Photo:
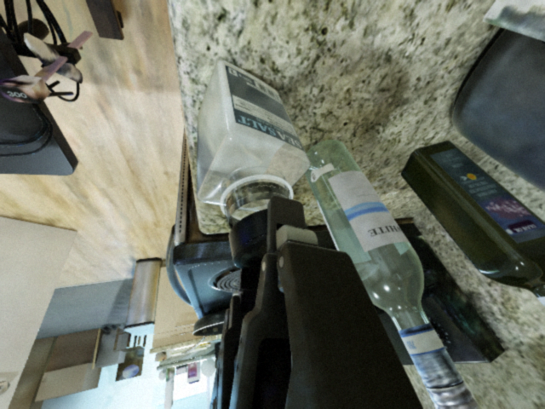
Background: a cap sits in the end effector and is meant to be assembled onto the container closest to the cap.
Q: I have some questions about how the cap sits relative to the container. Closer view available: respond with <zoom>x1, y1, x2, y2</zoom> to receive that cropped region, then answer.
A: <zoom>200, 120, 350, 270</zoom>
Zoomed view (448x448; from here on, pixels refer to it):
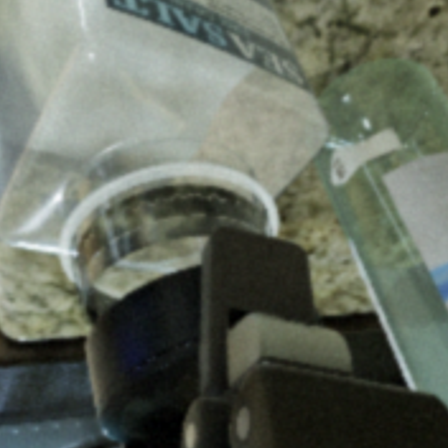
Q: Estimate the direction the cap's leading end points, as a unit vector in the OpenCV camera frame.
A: [-0.27, -0.80, 0.54]
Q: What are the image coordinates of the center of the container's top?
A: (183, 297)
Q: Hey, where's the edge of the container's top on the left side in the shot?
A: (82, 319)
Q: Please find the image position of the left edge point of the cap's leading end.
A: (88, 357)
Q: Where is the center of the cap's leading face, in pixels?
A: (199, 325)
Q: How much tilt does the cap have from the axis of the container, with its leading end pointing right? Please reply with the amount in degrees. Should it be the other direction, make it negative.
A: -4
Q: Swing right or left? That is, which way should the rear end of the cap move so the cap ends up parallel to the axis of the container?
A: Left
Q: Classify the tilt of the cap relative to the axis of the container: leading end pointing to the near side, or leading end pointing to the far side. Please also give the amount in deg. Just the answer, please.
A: Near side, 3 degrees
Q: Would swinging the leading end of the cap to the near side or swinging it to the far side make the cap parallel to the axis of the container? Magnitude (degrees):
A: Far side, 3 degrees
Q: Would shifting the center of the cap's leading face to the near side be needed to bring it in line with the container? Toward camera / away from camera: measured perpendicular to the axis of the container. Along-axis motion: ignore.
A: Yes
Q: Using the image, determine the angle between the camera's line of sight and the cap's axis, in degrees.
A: 64 degrees
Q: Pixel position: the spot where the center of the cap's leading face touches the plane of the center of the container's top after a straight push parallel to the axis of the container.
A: (195, 306)
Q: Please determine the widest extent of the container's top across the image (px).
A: 205 px
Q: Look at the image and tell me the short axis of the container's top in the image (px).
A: 110 px
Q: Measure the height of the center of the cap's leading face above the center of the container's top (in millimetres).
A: 5.3 mm
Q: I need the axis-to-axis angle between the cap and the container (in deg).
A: 5 degrees
